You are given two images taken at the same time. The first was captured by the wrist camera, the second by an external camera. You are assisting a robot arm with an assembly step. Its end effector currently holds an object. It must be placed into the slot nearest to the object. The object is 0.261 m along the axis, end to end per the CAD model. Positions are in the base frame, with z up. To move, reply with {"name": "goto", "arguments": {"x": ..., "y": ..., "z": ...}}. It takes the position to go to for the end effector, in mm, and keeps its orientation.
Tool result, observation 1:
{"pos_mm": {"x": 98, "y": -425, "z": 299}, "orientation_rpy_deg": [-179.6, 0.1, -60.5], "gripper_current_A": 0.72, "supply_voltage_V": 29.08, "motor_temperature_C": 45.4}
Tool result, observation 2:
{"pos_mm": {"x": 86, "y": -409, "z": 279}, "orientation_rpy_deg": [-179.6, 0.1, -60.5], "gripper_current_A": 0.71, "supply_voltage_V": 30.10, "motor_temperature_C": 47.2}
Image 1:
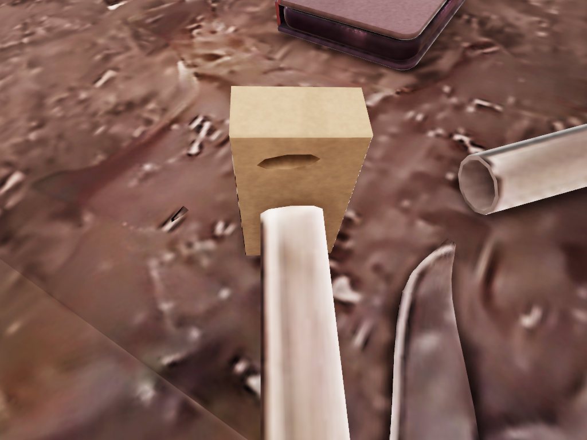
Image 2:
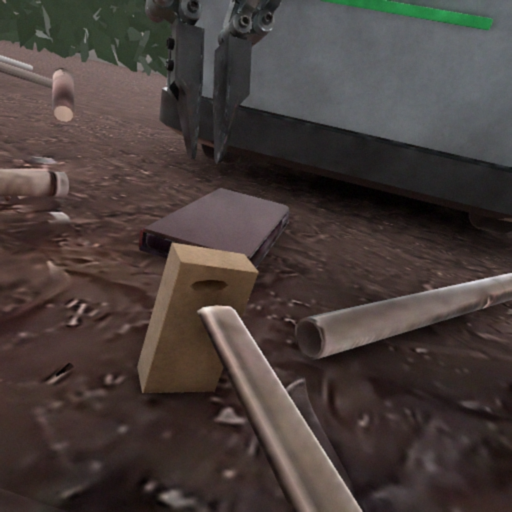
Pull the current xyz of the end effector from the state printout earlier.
{"x": 86, "y": -409, "z": 279}
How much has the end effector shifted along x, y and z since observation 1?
{"x": -12, "y": 16, "z": -20}
